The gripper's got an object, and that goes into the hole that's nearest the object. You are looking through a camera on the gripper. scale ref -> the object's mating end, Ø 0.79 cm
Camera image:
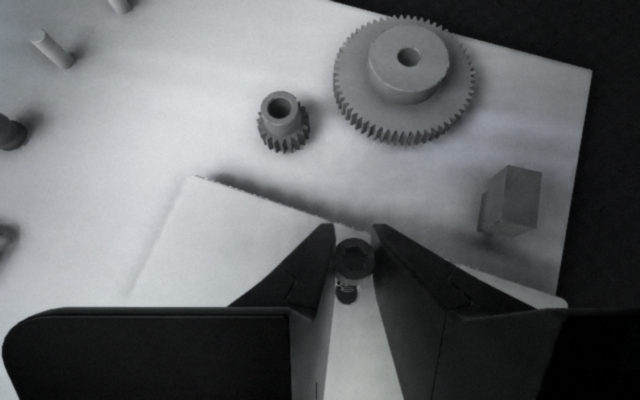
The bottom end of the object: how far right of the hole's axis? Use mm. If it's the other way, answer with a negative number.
0
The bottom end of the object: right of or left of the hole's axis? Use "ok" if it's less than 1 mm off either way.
ok
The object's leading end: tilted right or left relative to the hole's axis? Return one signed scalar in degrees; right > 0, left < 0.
-1
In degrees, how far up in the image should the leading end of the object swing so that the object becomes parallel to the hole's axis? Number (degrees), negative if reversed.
+9
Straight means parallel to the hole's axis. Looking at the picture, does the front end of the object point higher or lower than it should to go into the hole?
lower
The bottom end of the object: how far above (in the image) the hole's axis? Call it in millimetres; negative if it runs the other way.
+3
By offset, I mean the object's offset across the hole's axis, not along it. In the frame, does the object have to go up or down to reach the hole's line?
It has to go down in the frame.
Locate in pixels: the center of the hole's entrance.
x=348, y=291
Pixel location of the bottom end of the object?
x=347, y=280
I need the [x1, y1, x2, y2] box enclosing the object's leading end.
[336, 269, 358, 292]
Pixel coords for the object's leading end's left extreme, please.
x=335, y=280
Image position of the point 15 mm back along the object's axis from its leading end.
x=350, y=270
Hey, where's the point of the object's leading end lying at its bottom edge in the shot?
x=347, y=292
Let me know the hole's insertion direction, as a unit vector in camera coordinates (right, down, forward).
[0.02, 0.28, 0.96]
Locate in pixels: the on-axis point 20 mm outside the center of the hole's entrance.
x=351, y=288
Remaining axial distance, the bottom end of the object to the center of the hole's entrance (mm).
Unclear from nearly end-on: probably 0 to 7 mm. A look from the side would settle it.
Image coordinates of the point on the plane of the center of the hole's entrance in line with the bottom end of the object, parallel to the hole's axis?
x=346, y=281
